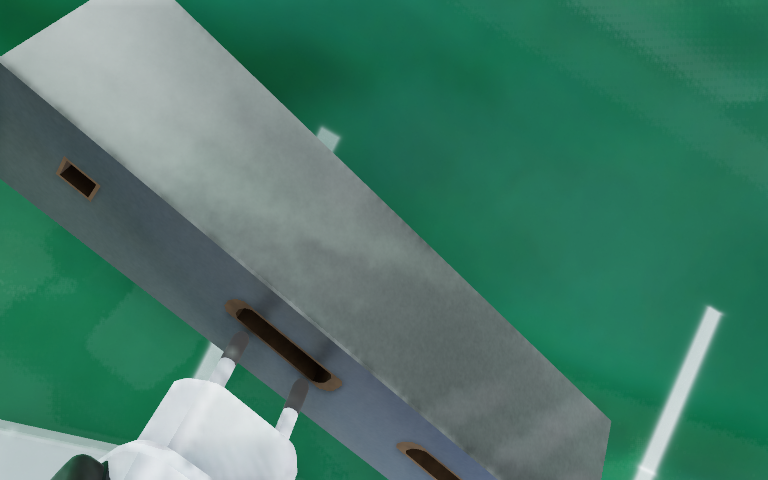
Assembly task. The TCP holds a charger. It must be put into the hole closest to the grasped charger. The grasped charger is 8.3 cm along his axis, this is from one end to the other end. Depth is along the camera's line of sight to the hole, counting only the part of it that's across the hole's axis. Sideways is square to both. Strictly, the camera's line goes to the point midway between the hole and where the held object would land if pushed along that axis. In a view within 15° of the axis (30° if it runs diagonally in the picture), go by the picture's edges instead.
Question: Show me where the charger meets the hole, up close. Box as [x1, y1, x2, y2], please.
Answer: [130, 210, 400, 480]
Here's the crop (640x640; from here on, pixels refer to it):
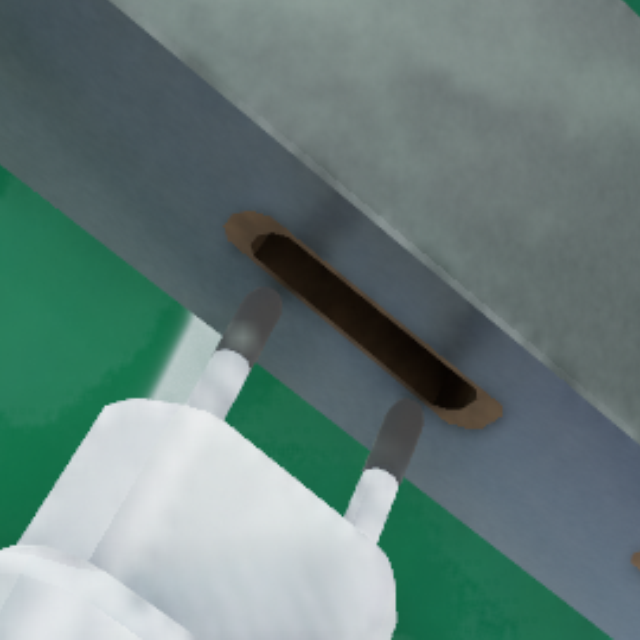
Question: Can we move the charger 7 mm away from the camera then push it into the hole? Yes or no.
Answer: No. That move goes the wrong way. Swing the charger's back end 5.3° left and 15.8° away from the camera, pivoting on its leading end. Shift the charger 7 mm towards the camera. Then slide it straight in.
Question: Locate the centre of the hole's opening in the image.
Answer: (366, 324)
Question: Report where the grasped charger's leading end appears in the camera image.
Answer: (341, 350)
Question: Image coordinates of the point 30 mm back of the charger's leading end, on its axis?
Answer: (213, 618)
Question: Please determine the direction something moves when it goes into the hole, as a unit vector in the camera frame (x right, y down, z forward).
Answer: [0.39, -0.69, 0.62]
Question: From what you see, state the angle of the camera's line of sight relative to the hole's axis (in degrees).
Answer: 65.5°
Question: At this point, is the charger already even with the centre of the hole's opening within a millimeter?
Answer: yes
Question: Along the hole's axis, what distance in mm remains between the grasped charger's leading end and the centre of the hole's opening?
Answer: 1 mm
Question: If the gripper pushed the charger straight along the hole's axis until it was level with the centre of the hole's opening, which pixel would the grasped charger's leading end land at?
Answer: (344, 345)
